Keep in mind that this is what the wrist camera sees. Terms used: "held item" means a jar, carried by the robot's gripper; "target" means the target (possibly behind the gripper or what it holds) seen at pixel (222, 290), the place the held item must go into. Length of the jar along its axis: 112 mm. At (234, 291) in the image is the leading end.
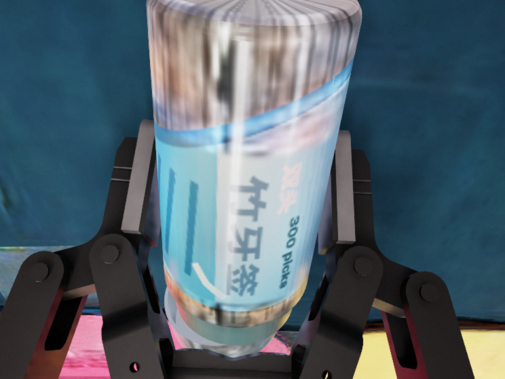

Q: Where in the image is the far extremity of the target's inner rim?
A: (213, 249)
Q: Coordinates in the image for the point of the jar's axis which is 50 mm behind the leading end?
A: (241, 193)
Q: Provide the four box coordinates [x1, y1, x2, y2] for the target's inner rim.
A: [167, 247, 276, 341]
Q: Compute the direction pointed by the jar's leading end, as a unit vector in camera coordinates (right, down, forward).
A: [-0.07, 0.79, 0.61]
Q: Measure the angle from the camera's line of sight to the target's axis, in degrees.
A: 35.7°
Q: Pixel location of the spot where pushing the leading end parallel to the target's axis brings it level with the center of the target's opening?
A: (238, 306)
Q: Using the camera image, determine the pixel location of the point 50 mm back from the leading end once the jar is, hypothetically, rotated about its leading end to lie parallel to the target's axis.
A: (215, 200)
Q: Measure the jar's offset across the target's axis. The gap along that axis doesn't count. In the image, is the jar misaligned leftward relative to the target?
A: No
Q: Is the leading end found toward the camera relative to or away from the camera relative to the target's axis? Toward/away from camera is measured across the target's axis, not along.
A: Toward
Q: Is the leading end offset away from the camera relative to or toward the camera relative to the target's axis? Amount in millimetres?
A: Toward, 10.0 mm
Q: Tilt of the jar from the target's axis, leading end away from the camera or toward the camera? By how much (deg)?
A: Toward, 1.3°
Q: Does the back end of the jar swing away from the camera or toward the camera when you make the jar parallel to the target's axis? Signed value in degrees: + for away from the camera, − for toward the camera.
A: -1.3
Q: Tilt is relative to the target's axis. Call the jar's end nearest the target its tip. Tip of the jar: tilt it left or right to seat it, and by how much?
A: Right by 10.3°
